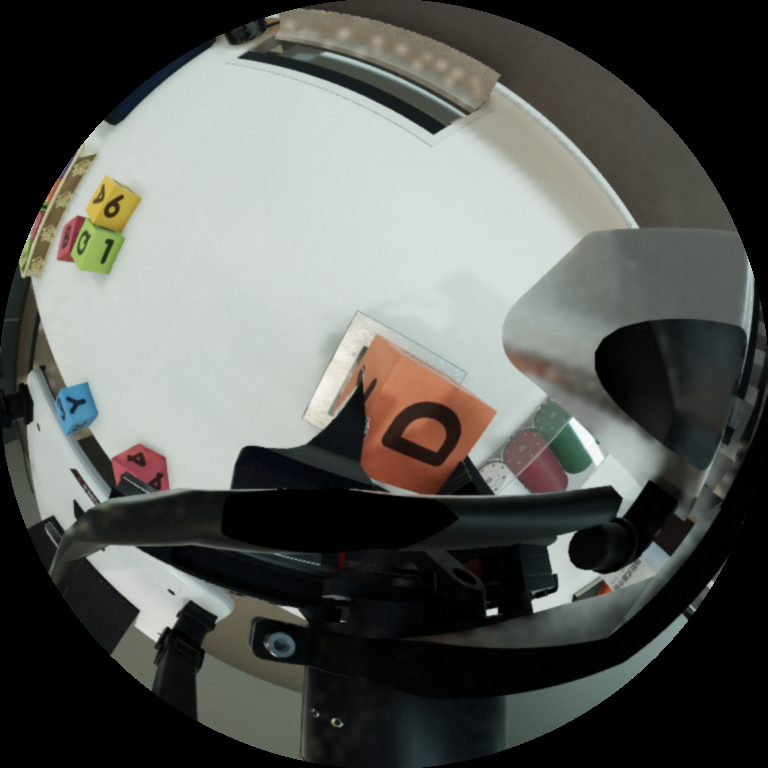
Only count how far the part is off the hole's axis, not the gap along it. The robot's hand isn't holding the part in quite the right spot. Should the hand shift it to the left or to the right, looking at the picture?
It should shift it to the left.

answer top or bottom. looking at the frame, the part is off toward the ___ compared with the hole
top

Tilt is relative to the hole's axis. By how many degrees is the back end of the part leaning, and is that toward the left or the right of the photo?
9°, toward the right.

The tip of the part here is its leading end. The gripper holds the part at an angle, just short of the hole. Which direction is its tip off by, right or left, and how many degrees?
Left, 9 degrees

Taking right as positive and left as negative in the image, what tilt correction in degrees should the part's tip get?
9°

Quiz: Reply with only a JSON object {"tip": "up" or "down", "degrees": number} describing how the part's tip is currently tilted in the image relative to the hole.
{"tip": "up", "degrees": 9}
